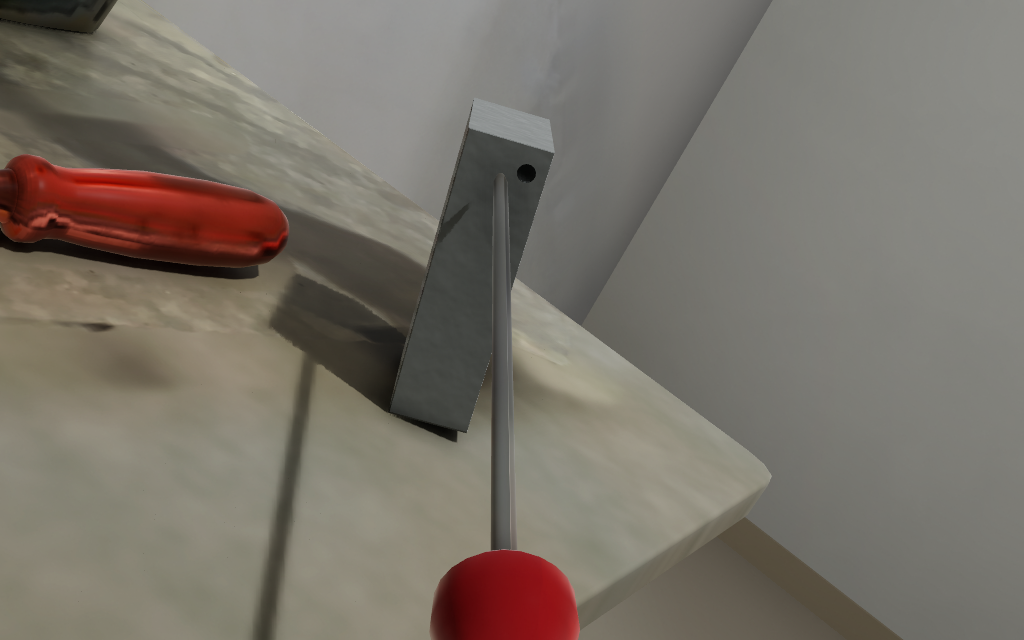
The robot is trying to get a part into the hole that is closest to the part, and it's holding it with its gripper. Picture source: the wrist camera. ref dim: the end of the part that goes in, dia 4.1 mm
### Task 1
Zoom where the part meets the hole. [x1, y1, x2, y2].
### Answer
[450, 120, 560, 230]
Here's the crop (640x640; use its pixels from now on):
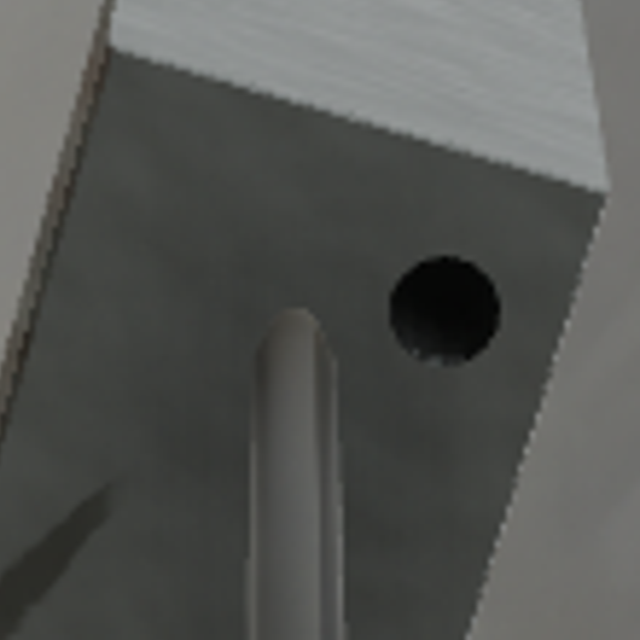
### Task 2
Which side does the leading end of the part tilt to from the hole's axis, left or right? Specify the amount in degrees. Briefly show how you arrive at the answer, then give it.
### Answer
Leading end at (293, 317)
30 mm back along its center line: (294, 572)
If it were straight, that would be at (285, 483)
The difference has a component of 8.8 px right
At about 22.94 px/mm, that's 8.8 / 22.94 = 0.4 mm
Its tail end leans asin(0.4 / 30) = 1° that way, so its leading end points left
Answer: 1° left
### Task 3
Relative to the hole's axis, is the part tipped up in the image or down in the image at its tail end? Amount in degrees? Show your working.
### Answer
Leading end at (293, 317)
30 mm back along its center line: (294, 572)
If it were straight, that would be at (285, 483)
The difference has a component of 90.6 px down in the image
At about 22.2 px/mm, that's 90.6 / 22.2 = 4.1 mm
Its tail end leans asin(4.1 / 30) = 8° that way, so its leading end points up in the image
Answer: 8° down
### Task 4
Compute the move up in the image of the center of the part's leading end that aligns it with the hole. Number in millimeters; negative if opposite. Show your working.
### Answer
Leading end at (293, 317), hole at (444, 311)
Gap along the axis ≈ 3.1 mm
Pushed straight in, it lands at (294, 302)
Its miss has a component of 9.2 px up in the image
Scale that way ≈ 20.29 px/mm
Offset = 9.2 / 20.29 = 0.5 mm
Answer: -0.5
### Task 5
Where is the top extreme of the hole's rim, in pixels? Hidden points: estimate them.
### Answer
(444, 256)
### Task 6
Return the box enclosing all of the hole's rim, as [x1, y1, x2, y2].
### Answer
[389, 256, 499, 366]
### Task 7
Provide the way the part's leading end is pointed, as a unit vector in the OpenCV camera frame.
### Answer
[-0.01, -0.49, 0.87]
